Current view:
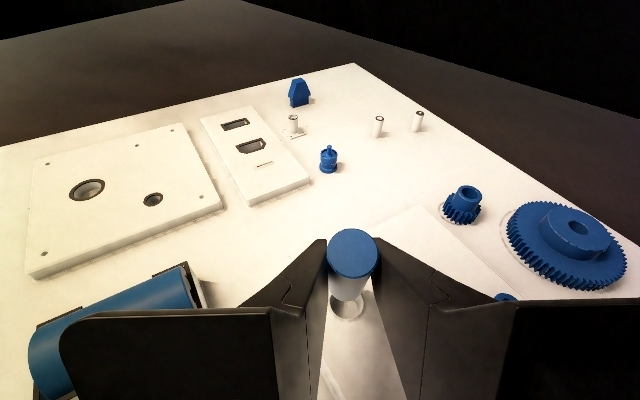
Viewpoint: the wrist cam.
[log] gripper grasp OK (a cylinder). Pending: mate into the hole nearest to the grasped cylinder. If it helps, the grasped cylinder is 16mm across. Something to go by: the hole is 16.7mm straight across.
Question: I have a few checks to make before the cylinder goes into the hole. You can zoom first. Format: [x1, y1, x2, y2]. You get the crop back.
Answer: [270, 140, 490, 360]
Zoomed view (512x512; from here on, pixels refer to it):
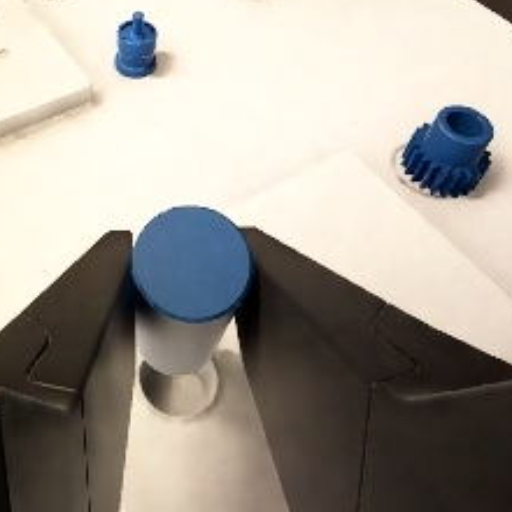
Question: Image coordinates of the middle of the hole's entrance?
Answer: (178, 377)
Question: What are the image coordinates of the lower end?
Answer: (175, 333)
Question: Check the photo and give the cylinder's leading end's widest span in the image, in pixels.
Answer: 84 px
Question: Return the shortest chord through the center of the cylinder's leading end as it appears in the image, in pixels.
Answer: 80 px
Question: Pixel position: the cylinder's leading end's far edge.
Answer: (184, 294)
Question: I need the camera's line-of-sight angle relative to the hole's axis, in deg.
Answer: 23°
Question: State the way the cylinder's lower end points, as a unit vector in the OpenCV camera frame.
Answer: [0.03, 0.46, 0.89]
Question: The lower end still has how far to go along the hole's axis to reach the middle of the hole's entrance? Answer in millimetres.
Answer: 19.3 mm
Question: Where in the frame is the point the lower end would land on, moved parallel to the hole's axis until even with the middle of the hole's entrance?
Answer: (167, 373)
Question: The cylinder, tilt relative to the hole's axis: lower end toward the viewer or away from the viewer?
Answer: away
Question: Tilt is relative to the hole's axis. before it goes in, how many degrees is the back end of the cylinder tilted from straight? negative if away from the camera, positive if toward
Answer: +15°
